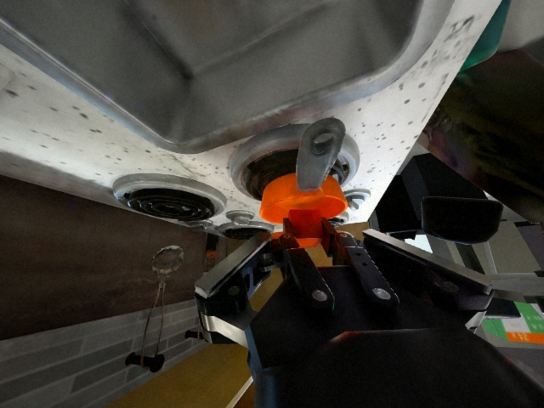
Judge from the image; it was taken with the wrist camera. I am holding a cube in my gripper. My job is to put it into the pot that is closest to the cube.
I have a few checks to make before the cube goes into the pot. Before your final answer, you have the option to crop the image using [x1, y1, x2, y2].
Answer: [230, 150, 370, 290]
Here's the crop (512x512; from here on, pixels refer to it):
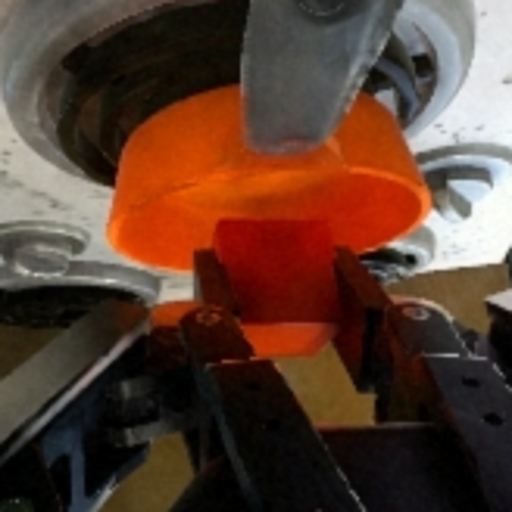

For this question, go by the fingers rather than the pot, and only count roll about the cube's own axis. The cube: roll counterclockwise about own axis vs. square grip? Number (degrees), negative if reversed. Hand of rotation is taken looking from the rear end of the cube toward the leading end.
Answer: -3

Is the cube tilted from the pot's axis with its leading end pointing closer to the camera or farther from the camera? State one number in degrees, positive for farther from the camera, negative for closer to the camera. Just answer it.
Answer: +8

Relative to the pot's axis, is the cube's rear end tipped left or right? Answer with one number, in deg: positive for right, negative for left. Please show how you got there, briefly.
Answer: Leading end at (263, 241)
20 mm back along its center line: (270, 309)
If it were straight, that would be at (271, 312)
The difference has a component of 0.0 px left
At about 3.81 px/mm, that's 0.0 / 3.81 = 0.0 mm
Its rear end leans asin(0.0 / 20) = 0° that way
Answer: 0
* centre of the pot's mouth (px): (264, 232)
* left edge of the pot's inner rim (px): (120, 246)
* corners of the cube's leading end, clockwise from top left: (217, 216), (330, 217), (302, 263), (204, 262)
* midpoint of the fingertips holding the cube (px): (268, 279)
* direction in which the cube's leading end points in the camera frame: [-0.01, -0.87, 0.50]
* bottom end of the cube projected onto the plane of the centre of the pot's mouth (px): (262, 232)
